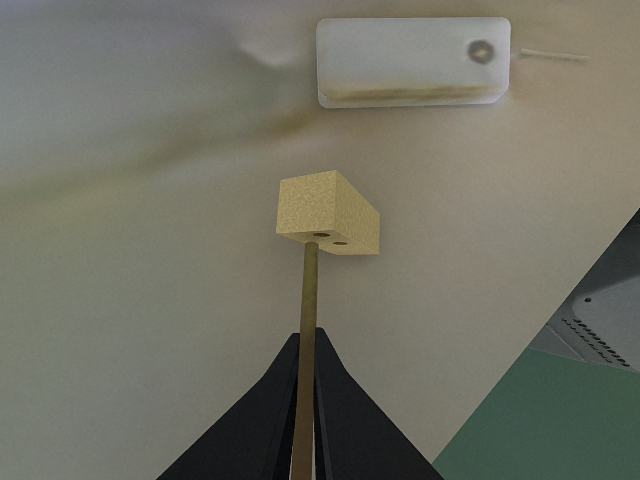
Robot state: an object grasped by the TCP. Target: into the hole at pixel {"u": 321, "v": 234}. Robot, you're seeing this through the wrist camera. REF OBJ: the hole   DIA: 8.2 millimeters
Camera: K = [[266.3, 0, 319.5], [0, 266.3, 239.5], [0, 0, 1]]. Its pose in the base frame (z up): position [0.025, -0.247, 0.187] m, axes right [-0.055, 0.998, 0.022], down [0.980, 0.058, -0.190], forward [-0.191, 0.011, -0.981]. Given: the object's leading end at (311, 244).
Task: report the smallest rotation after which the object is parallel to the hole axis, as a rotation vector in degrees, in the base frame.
[0, 19, -1]
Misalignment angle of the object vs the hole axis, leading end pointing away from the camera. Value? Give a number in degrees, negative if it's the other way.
19
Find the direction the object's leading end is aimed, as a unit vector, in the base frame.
[-0.95, -0.02, -0.32]
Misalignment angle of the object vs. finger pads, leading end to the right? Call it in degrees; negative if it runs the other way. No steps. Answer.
1
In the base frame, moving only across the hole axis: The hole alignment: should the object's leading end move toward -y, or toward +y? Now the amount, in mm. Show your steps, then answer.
Move to the right ≈ 4.4 mm, along [0.00, 1.00, 0.00]
Move further from the camera ≈ -8.7 mm, along [0.00, 0.00, -1.00]
y: 4.4 × 1.0 + -8.7 × 0.0 = 4.4 mm
Answer: +y, 4.4 mm
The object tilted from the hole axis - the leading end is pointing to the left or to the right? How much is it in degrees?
Left, 1 degree
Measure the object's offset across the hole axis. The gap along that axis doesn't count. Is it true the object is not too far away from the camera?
No
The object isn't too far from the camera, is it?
Yes, it is.
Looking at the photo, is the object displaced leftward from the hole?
Yes
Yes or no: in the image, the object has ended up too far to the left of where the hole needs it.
Yes
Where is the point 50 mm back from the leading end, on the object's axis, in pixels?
(306, 352)
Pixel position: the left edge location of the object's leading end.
(304, 244)
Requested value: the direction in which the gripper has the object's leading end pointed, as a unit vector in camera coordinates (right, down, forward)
[0.02, -0.87, 0.49]
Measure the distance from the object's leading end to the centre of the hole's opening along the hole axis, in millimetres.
3.4 mm
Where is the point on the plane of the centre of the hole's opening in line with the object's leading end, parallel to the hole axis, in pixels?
(312, 238)
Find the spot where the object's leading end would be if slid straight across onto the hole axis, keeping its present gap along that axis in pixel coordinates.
(321, 241)
